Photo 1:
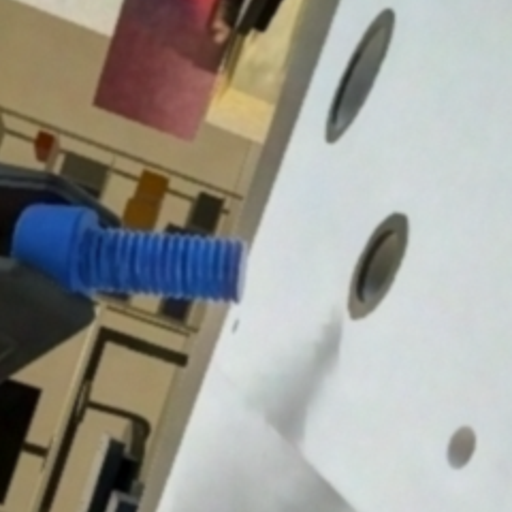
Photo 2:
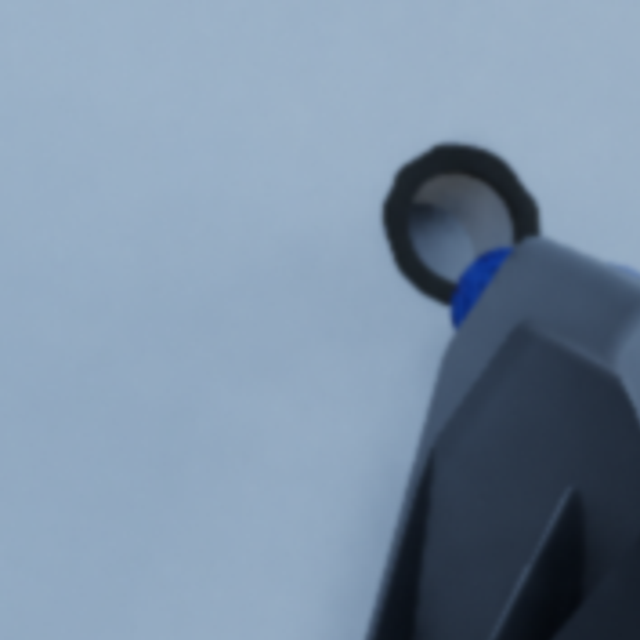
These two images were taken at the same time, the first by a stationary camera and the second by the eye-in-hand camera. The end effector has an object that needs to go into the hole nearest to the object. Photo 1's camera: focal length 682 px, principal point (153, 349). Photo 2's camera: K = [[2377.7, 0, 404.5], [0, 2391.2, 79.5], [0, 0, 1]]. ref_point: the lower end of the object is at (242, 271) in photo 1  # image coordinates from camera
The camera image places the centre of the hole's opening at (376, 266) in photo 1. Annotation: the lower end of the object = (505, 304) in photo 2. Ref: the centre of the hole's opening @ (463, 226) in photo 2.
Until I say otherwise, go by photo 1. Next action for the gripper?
Tilt the object's rear end 15° up in the image and 18° towards the camera, pivoting on its leading end. Move the object 0.59 cm up in the image and 0.67 cm towards the camera. Then slide it straight in.

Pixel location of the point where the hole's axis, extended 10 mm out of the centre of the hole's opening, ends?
(296, 237)

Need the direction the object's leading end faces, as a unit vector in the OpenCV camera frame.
[0.97, 0.12, -0.23]

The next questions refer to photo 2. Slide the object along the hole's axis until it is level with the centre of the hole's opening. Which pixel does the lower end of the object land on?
(445, 340)

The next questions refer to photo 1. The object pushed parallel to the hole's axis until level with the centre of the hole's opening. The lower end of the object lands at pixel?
(338, 306)

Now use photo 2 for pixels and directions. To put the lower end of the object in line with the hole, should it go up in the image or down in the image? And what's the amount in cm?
up, 0.88 cm

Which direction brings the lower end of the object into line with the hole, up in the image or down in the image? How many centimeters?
up, 0.88 cm

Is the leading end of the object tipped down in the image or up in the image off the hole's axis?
up
